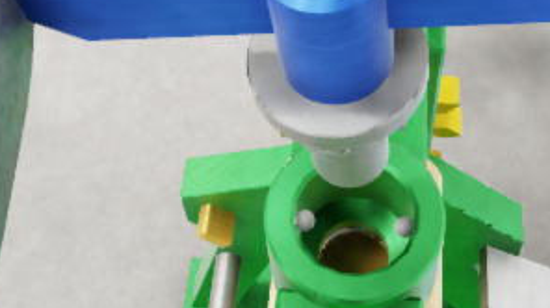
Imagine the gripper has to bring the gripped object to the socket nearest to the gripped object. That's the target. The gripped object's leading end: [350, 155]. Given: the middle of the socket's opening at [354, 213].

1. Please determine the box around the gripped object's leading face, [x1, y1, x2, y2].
[312, 121, 389, 191]

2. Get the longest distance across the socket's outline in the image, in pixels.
122

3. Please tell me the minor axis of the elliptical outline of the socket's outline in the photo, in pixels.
113

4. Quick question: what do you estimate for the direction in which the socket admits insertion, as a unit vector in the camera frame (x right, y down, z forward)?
[0.01, 0.60, 0.80]

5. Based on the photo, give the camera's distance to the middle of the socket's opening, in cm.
17.1 cm

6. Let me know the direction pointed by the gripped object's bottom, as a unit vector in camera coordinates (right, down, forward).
[0.08, 0.58, 0.81]

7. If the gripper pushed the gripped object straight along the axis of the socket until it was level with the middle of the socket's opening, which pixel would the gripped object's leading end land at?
[349, 195]

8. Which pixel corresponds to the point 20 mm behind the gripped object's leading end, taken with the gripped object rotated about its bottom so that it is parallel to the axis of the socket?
[352, 89]

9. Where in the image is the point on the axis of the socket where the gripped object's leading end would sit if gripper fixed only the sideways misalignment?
[355, 175]

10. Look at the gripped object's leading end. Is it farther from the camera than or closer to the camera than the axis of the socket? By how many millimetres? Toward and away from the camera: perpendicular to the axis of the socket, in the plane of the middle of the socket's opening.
3.3 mm farther

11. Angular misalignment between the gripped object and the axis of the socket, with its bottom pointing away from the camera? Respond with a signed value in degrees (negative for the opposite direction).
2

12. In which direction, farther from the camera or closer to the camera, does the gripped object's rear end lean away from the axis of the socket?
Closer

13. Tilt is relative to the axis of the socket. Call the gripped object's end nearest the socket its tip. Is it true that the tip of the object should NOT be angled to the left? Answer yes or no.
no

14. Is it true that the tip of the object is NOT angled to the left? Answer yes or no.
yes
